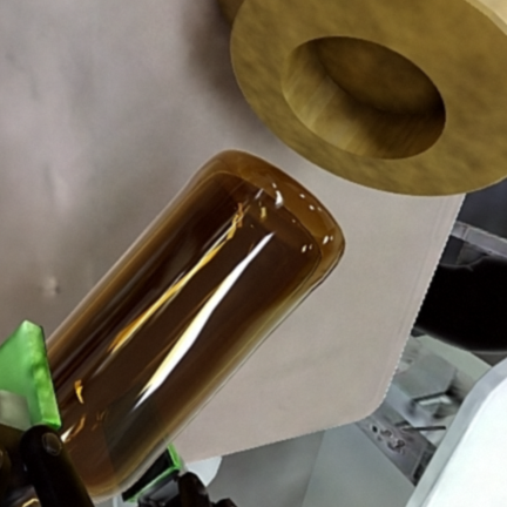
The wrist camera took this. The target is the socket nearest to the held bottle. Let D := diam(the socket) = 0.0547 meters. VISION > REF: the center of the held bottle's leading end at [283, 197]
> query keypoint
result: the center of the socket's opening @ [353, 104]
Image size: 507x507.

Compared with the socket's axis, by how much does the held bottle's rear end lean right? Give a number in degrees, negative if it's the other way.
-6
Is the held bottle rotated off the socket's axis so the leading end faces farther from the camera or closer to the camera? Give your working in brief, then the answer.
If it were straight, the held bottle would be seen about 69° from end-on
It's seen about 74° from end-on
Its rear end leans 74 - 69 = 5° farther from the camera, so its leading end points closer to the camera
Final answer: Closer
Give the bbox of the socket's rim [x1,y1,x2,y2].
[280, 36, 445, 159]
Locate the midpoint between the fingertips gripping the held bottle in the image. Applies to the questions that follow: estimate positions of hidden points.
[74, 369]
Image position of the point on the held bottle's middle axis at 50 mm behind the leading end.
[180, 310]
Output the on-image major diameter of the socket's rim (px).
173 px
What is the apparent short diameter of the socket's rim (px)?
111 px
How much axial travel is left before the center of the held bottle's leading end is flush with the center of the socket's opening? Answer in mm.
39.7 mm
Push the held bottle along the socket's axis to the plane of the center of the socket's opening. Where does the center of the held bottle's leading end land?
[353, 102]
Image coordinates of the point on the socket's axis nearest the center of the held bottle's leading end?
[283, 199]
